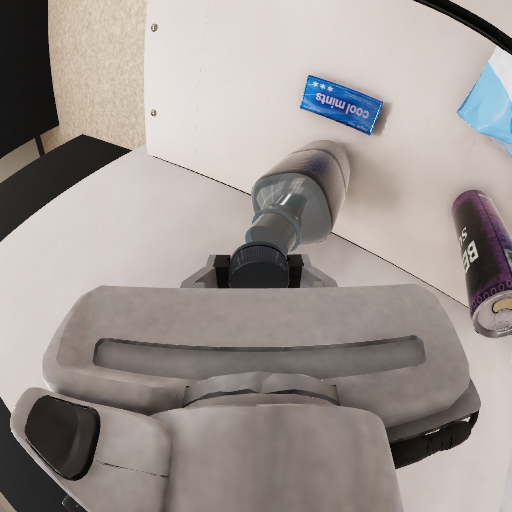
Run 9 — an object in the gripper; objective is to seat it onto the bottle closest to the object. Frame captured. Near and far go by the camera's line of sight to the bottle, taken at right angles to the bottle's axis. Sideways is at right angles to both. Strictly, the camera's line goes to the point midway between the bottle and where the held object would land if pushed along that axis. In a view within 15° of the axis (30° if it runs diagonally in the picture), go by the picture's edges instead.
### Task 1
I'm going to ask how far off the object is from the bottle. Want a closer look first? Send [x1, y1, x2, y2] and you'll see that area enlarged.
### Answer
[190, 190, 310, 310]
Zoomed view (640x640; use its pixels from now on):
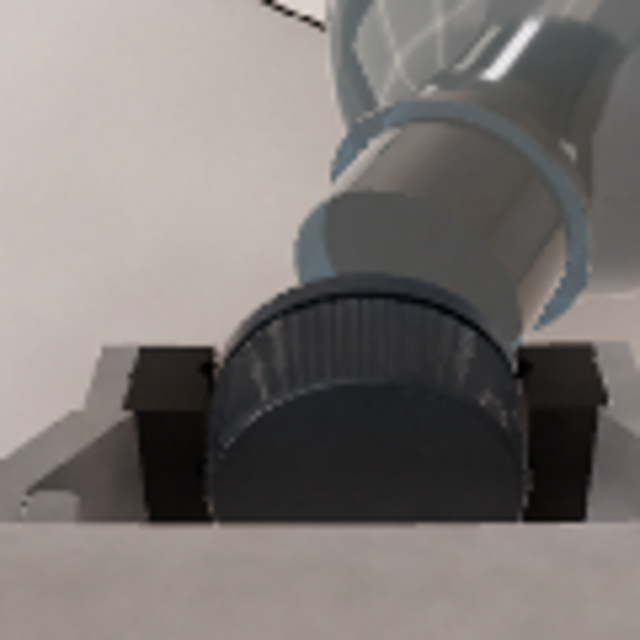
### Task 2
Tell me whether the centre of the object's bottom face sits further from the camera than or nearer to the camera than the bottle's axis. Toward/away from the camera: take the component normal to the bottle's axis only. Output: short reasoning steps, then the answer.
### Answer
Leading end at (366, 397), bottle at (404, 295)
Gap along the axis ≈ 12.1 mm
Pushed straight on, it lands at (407, 338)
Its miss has a component of 34.0 px further from the camera
Scale that way ≈ 5.12 px/mm
Offset = 34.0 / 5.12 = 6.6 mm
=> further
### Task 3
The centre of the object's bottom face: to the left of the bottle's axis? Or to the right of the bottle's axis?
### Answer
right
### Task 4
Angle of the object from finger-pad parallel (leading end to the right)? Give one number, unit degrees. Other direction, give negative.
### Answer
0
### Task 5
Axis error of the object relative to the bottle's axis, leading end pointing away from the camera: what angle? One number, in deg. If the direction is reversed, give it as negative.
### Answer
16
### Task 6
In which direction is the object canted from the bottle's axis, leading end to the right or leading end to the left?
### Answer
left
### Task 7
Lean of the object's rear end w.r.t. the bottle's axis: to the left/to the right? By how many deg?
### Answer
right, 22 deg
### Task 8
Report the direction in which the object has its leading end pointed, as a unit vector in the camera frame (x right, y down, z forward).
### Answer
[0.00, -0.63, 0.77]
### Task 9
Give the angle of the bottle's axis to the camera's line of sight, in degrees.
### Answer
47 deg
